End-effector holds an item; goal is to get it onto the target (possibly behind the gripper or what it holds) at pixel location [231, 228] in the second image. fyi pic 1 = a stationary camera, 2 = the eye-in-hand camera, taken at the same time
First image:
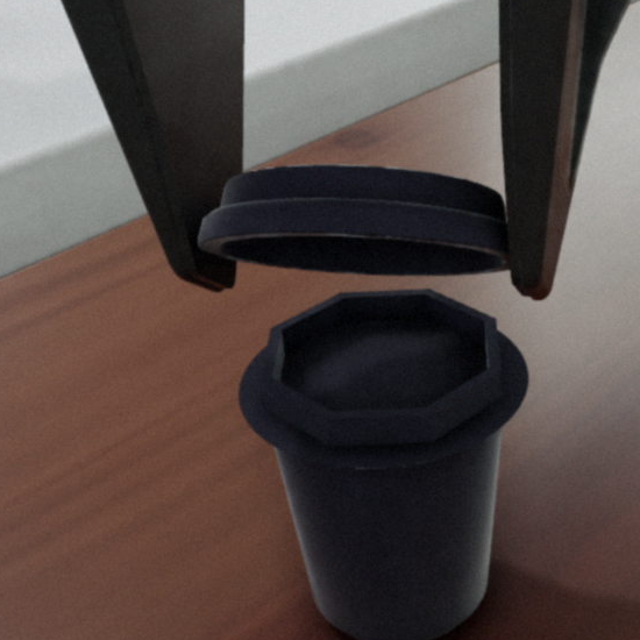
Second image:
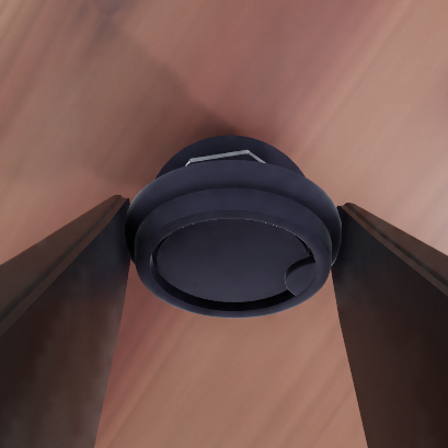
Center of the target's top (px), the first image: (380, 348)
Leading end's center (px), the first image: (362, 257)
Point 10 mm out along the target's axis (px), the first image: (374, 276)
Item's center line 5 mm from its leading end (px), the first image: (364, 212)
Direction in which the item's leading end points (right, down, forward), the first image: [-0.04, 1.00, -0.06]
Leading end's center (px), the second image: (231, 232)
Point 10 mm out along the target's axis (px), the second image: (231, 246)
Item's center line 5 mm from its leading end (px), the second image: (232, 258)
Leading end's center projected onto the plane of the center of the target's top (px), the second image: (231, 206)
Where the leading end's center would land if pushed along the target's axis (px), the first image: (372, 367)

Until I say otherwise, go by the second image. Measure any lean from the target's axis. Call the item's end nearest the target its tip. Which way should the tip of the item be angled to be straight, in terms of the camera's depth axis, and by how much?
Away from the camera, 35°

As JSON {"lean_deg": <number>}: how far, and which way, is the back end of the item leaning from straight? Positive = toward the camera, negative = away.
{"lean_deg": -35}

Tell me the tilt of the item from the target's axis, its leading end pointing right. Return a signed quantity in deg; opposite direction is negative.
-1

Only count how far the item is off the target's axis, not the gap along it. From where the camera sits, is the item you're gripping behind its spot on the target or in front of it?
In front

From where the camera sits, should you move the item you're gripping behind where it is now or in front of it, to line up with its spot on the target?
Behind

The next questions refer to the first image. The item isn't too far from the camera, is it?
No, it isn't.

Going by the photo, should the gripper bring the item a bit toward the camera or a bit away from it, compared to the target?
A bit away from the camera, 4.2 mm.
